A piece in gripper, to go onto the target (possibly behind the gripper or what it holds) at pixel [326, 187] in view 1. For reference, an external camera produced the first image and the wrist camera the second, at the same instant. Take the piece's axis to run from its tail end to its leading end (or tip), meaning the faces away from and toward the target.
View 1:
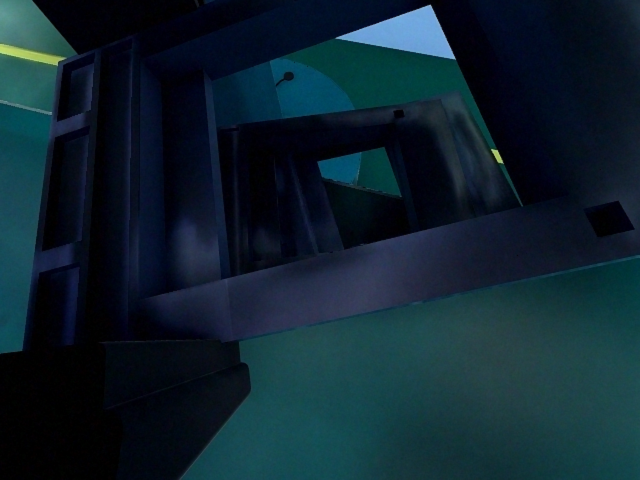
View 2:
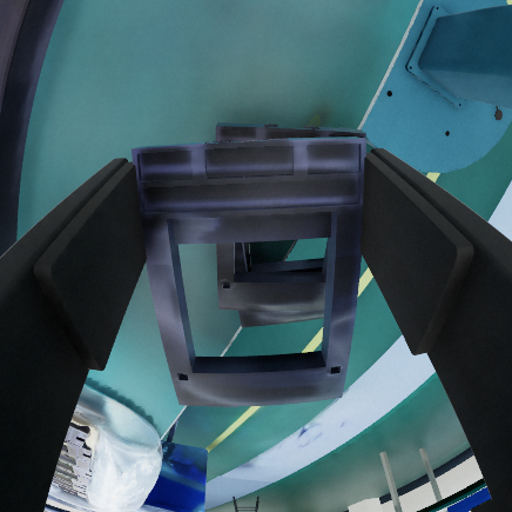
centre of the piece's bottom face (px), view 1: [312, 144]
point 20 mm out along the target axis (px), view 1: [325, 145]
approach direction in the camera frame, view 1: [0.04, 0.30, 0.95]
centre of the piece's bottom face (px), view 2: [255, 291]
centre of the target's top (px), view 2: [284, 233]
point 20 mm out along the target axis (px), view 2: [291, 264]
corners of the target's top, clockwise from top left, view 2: [214, 125], [366, 132], [334, 309], [217, 310]
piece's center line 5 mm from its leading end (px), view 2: [255, 300]
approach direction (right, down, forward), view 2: [-0.01, -0.36, 0.93]
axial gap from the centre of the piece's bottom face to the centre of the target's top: 37 mm
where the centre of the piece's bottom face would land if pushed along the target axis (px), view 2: [253, 226]
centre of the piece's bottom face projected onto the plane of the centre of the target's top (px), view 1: [321, 227]
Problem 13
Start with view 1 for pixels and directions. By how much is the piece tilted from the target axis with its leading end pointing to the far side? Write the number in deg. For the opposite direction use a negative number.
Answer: 1
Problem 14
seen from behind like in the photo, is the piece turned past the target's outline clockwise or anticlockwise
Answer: anticlockwise
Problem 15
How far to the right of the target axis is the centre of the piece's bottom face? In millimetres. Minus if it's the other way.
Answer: -2
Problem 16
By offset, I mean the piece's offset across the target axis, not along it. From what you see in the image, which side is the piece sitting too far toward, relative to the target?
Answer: The left
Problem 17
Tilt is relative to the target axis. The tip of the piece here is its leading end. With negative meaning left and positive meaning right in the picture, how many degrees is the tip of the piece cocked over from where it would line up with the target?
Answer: 9°
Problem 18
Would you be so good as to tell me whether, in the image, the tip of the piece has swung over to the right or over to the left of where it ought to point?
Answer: It has swung 9° over to the right.
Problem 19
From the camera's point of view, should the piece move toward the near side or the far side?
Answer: Toward the far side.
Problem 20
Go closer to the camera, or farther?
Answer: Farther.
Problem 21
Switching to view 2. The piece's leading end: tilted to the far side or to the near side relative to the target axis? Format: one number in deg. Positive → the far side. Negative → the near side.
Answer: 9
